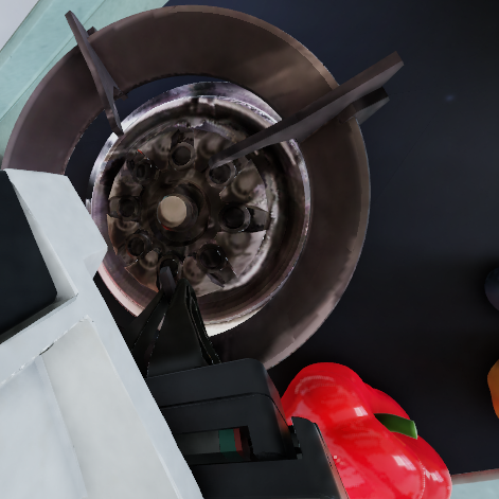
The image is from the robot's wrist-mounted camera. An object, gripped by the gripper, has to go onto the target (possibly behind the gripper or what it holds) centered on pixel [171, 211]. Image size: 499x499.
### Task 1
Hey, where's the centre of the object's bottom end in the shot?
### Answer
(164, 206)
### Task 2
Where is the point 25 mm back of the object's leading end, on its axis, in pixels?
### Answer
(152, 202)
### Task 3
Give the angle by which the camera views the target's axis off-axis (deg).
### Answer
22 degrees
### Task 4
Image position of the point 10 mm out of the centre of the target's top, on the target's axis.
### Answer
(166, 210)
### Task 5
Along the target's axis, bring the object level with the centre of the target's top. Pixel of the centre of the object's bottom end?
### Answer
(169, 208)
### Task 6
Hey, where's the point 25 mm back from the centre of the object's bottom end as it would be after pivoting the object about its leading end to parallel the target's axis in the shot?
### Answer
(150, 203)
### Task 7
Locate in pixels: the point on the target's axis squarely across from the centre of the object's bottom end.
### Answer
(167, 210)
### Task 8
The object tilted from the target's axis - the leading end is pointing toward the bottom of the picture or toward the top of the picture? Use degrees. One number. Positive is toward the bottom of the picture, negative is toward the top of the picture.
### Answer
3
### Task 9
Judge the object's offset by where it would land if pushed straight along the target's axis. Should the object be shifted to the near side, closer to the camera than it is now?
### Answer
Yes
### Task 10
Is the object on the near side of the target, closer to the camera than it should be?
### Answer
No
